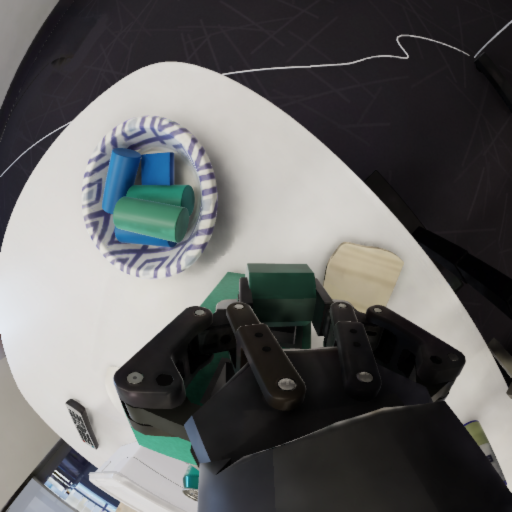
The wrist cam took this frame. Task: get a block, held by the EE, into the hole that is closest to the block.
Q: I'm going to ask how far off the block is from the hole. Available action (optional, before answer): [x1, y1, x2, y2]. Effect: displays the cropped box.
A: [170, 210, 350, 390]
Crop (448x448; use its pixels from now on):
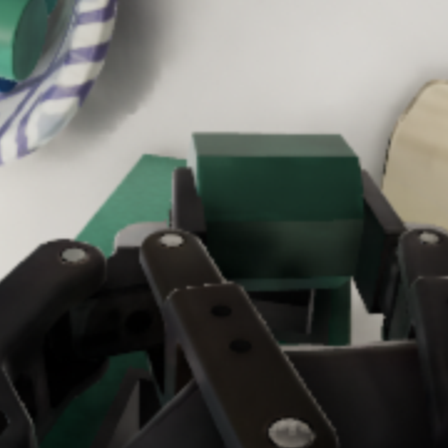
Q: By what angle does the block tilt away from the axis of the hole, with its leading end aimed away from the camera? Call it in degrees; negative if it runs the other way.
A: 0.7
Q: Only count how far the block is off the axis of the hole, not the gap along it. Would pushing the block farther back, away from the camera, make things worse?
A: Yes
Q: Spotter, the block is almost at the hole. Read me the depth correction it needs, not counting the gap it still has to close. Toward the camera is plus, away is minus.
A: +2.0 mm
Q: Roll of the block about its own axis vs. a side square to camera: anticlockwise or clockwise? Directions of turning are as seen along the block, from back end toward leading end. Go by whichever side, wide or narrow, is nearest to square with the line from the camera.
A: Anticlockwise
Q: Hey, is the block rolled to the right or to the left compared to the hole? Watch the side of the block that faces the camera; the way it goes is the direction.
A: Right
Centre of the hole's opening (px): (237, 279)
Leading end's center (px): (261, 274)
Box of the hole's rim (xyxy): [142, 234, 317, 334]
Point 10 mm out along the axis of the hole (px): (241, 248)
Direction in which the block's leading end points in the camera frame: [-0.05, 0.95, 0.32]
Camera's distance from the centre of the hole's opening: 17.8 cm
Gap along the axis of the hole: 1.2 mm
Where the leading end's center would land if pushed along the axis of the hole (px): (260, 278)
